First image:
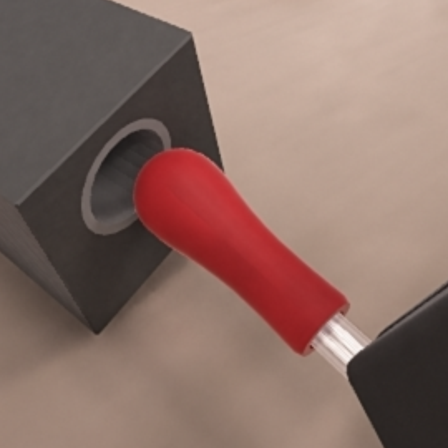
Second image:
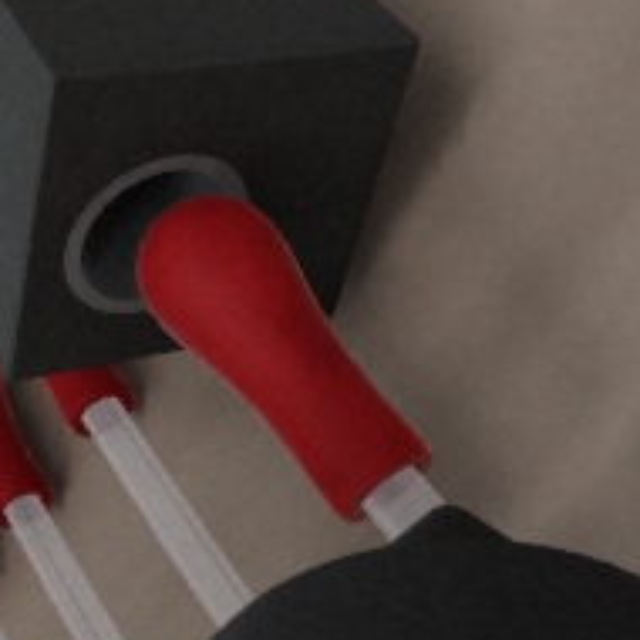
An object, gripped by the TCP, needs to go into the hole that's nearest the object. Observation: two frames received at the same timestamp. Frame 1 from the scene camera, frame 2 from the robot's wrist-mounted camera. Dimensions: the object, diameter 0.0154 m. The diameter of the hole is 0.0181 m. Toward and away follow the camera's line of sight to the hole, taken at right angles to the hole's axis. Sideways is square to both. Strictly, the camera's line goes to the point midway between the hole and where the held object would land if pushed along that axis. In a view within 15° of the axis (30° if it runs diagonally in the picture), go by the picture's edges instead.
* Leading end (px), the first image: [149, 167]
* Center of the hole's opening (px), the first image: [128, 177]
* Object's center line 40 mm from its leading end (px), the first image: [340, 343]
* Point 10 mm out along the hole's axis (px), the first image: [173, 204]
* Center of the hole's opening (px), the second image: [158, 237]
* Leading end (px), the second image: [172, 217]
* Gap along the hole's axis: 1.4 mm
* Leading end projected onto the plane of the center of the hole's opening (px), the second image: [167, 209]
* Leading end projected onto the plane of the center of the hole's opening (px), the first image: [143, 163]
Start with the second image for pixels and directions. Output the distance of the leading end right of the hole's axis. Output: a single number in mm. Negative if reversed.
2.5
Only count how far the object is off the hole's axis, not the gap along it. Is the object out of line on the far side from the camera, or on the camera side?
On the camera side, 2.9 mm.
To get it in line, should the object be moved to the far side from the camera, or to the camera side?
To the far side from the camera, 2.9 mm.
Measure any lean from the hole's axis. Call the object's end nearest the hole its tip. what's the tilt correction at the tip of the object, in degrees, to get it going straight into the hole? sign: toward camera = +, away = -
-11°
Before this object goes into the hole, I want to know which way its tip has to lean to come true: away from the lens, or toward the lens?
Away from the lens
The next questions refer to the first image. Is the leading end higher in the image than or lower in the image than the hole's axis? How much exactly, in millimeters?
Higher, 3.3 mm
